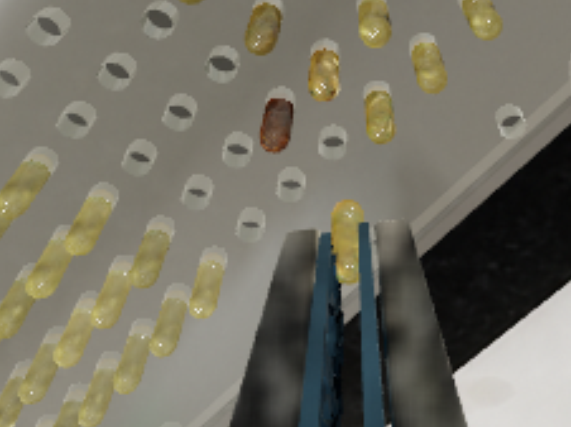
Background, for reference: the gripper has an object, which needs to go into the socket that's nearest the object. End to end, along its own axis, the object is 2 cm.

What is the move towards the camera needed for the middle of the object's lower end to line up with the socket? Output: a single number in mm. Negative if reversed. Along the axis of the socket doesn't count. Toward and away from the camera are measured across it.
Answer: -3.7
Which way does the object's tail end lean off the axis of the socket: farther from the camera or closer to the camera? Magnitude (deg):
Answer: 1° farther
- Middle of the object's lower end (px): [347, 205]
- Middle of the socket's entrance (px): [333, 148]
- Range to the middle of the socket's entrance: 15.1 cm
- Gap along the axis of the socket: 26.1 mm
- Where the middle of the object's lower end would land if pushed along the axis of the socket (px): [346, 134]
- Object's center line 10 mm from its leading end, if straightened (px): [348, 240]
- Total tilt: 1°
